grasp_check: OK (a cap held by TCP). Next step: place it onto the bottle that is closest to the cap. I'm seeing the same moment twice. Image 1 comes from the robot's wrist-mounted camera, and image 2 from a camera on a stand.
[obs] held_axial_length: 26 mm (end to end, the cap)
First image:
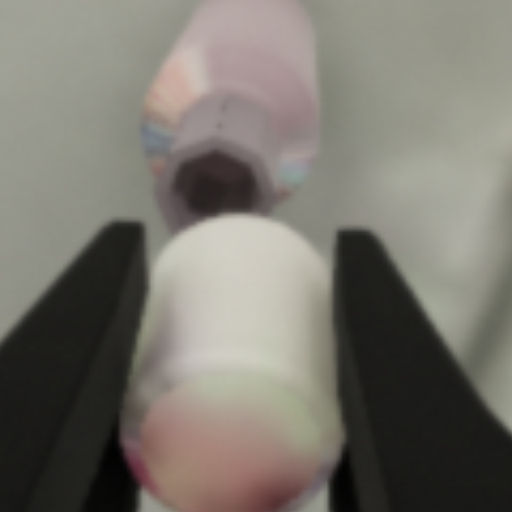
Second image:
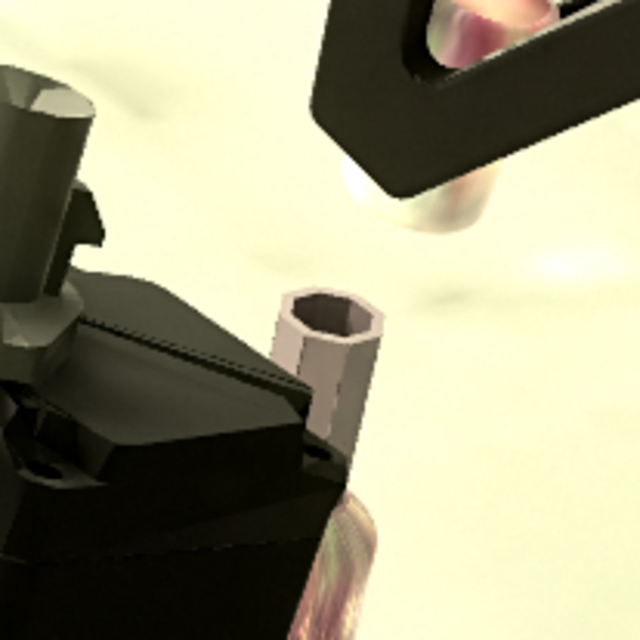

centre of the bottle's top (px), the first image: (215, 195)
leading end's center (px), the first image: (241, 291)
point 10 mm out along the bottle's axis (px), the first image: (208, 224)
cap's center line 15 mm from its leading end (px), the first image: (235, 374)
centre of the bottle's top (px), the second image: (332, 314)
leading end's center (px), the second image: (410, 195)
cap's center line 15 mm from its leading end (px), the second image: (455, 78)
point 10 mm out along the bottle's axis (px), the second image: (349, 236)
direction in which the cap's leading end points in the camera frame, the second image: [-0.27, 0.71, 0.65]
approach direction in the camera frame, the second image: [-0.15, 0.77, 0.62]
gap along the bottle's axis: 16 mm
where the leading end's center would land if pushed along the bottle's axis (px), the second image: (381, 319)
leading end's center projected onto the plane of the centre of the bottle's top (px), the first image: (247, 239)

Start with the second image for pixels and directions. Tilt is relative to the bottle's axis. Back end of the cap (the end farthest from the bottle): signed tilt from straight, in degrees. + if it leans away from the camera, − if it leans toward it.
-2°

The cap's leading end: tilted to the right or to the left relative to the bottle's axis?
left

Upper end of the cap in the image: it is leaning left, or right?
right

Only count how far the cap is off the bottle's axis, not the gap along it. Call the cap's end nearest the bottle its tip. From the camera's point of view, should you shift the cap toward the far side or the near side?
The near side

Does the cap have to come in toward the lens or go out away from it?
in
